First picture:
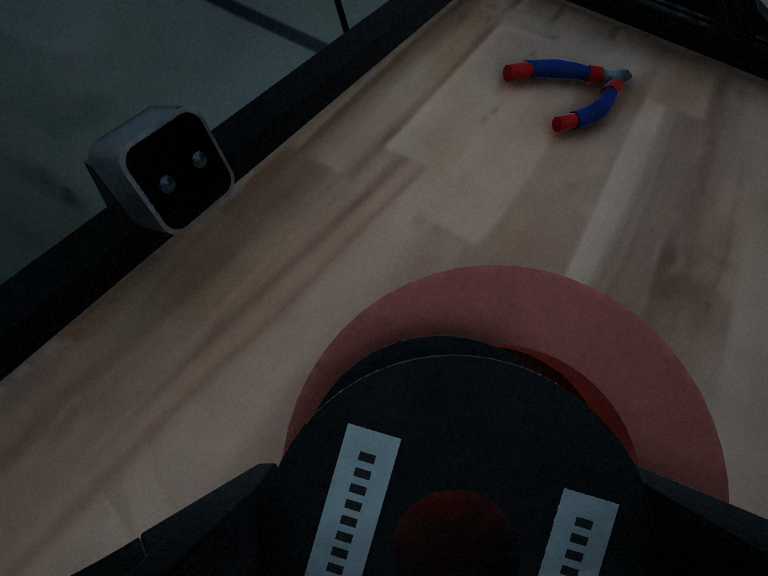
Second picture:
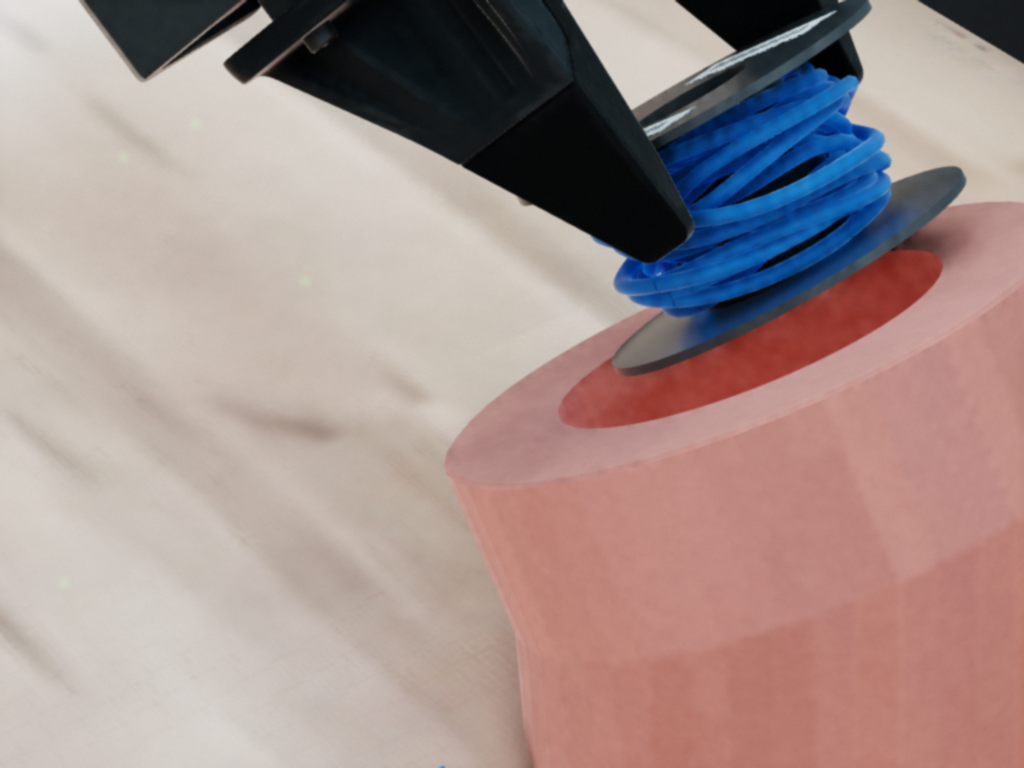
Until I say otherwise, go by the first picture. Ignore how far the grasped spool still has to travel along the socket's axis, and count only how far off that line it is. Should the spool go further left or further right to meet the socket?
right

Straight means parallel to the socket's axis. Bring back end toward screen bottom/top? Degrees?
Toward screen top, 8°

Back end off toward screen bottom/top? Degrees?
Toward screen bottom, 8°

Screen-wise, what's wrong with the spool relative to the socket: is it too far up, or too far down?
It's too far up on the screen.
